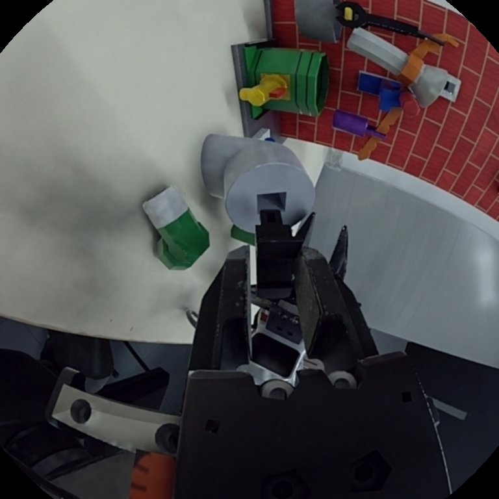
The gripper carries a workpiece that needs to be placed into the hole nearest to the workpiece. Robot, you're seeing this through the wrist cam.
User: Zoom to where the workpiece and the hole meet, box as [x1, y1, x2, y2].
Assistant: [190, 170, 340, 320]
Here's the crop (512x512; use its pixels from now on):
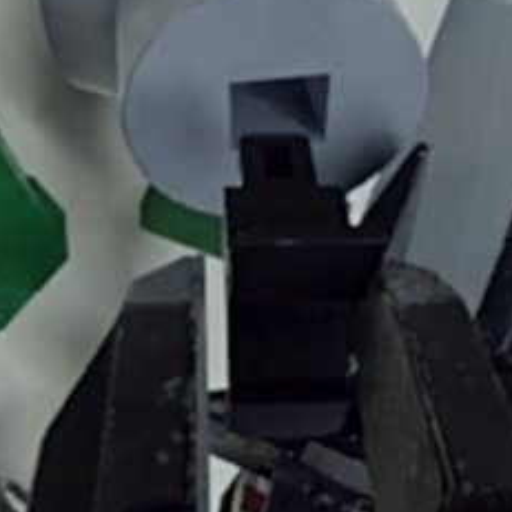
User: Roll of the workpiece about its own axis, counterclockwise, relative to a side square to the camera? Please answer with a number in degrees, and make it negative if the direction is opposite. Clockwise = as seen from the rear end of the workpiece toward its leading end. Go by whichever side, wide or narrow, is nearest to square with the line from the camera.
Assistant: -8
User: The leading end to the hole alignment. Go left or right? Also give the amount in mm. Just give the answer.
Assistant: 3.2 mm right
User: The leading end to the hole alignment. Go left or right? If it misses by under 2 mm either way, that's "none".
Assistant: right
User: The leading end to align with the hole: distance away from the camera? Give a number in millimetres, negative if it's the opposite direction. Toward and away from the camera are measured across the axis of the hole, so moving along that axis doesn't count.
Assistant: 5.3
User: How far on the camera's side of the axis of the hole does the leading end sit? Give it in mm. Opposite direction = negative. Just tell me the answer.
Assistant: 5.3
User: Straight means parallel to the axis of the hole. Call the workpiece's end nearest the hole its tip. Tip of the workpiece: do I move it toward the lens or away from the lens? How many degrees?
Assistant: Toward the lens, 5°
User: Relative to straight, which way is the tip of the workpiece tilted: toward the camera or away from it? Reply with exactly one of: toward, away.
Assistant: away
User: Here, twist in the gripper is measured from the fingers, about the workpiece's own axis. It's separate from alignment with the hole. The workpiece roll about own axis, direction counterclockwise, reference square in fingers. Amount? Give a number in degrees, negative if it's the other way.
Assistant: -1
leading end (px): (271, 150)
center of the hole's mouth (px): (279, 113)
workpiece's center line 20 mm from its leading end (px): (281, 231)
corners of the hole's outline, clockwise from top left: (228, 82), (330, 73), (325, 141), (230, 151)
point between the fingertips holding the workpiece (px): (285, 240)
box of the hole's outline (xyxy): [228, 73, 330, 151]
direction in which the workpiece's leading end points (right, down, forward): [-0.01, -0.74, 0.67]
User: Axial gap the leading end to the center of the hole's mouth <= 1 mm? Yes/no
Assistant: no
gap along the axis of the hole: 15.0 mm
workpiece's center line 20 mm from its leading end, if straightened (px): (294, 236)
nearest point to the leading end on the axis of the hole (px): (295, 166)
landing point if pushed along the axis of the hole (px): (257, 97)
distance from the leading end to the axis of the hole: 6.2 mm
